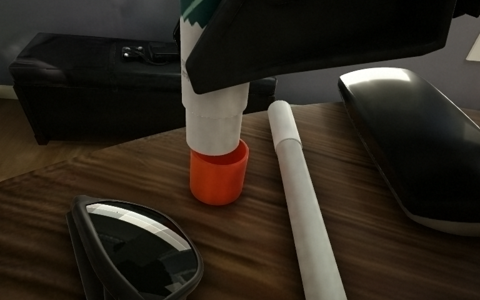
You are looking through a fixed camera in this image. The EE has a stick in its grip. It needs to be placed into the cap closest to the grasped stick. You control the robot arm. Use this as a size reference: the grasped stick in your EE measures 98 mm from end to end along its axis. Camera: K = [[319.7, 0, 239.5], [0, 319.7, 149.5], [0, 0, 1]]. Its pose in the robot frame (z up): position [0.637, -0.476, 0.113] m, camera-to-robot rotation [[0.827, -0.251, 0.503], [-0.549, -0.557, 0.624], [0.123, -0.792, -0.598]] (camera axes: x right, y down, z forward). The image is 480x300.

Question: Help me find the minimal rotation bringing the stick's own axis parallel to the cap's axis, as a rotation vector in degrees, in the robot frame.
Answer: [0, 2, 0]
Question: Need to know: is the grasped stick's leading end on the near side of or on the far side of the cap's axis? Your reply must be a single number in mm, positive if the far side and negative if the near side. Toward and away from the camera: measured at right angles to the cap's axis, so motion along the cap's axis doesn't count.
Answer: -0.9
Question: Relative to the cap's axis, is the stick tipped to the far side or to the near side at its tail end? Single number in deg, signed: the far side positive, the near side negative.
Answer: -1
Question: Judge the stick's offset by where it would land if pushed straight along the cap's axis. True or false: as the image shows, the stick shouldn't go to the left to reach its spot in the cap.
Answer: True
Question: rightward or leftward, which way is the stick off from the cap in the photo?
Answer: leftward
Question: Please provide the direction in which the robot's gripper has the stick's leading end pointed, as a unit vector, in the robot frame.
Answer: [0.04, -0.01, -1.00]
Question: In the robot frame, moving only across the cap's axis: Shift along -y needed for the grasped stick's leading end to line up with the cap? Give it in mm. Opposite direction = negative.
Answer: 1.3
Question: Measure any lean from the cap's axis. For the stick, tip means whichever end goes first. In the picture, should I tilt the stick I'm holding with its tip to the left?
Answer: Yes
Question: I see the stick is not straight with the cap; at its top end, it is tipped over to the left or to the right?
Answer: It is tipped to the left.
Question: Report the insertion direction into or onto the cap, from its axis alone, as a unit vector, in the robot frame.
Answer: [0.00, 0.00, -1.00]
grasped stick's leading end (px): (213, 139)
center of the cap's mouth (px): (220, 148)
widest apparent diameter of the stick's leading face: 53 px
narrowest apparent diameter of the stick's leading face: 31 px
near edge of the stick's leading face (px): (211, 155)
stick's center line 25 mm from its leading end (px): (215, 88)
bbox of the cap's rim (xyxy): [194, 133, 246, 164]
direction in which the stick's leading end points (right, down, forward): [-0.09, 0.79, 0.61]
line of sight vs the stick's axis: 54°
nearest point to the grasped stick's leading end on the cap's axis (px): (221, 138)
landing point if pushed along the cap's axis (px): (212, 148)
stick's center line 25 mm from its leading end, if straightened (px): (217, 88)
